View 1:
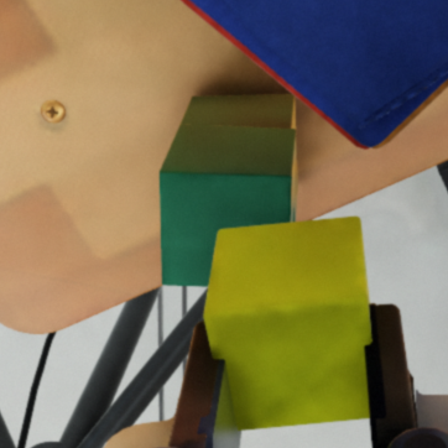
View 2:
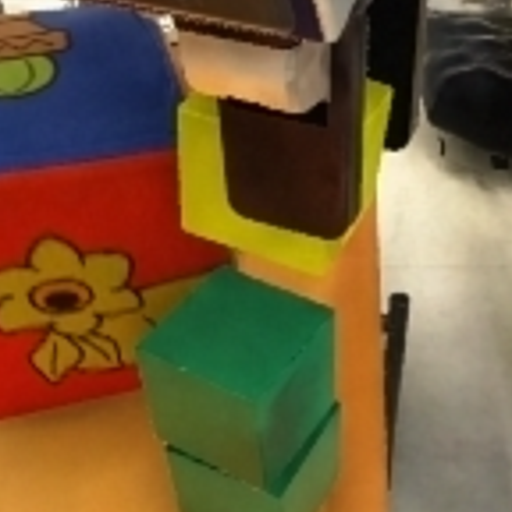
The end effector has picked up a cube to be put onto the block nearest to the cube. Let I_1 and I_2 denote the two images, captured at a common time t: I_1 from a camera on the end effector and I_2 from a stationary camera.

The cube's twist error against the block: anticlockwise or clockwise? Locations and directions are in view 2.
The twist error is anticlockwise.
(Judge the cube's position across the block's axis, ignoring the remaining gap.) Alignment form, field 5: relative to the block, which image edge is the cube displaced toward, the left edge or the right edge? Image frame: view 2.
Right edge
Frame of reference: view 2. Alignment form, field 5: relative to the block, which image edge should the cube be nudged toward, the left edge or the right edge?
Left edge
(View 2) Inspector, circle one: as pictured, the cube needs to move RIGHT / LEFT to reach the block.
Left
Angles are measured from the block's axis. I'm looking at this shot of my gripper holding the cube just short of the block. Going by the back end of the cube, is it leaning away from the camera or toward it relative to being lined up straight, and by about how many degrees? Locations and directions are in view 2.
Toward the camera, 3°
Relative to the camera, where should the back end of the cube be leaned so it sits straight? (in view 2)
Away from the camera
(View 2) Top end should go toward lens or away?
away
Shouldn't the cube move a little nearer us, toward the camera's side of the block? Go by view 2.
Yes
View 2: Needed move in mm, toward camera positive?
13.1 mm
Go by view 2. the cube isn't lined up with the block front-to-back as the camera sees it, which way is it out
back, away from the camera
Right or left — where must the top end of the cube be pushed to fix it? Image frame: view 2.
It must be pushed to the left.
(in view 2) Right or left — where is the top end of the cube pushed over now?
It is pushed over to the right.
